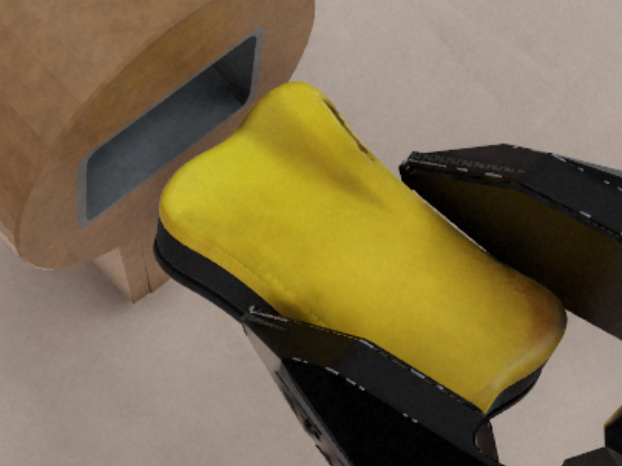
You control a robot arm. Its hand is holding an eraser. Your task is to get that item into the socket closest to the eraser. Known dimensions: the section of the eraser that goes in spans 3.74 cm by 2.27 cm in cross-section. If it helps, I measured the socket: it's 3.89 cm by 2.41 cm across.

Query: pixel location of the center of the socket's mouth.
x=171, y=128
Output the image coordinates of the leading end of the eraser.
x=214, y=157
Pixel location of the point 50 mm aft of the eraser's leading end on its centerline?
x=426, y=347
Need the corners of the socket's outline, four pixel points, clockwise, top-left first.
x=84, y=158, x=259, y=30, x=248, y=101, x=86, y=223
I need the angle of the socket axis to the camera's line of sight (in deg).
69.4°
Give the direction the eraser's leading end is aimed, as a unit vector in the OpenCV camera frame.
[-0.71, -0.66, 0.24]
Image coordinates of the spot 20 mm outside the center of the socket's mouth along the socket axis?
x=247, y=207
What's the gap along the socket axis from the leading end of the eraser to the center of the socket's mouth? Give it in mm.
8.0 mm
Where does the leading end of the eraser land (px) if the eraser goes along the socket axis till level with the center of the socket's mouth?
x=184, y=127
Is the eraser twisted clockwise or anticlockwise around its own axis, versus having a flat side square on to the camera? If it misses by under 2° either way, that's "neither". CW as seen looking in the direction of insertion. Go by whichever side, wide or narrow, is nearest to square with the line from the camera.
Clockwise
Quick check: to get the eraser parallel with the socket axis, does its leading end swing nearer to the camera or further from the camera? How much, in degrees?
Further, 2.3°
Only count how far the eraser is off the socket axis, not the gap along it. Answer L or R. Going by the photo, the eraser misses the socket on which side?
R
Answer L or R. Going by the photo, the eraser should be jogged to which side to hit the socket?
L
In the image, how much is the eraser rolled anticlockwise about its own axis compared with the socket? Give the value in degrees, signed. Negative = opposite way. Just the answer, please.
-0.6
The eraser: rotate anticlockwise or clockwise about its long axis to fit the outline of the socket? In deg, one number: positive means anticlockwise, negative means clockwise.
0.6
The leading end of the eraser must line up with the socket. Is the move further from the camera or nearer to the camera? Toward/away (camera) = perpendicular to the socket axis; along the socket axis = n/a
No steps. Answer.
Nearer
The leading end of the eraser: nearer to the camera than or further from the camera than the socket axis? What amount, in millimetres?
Further, 4.1 mm
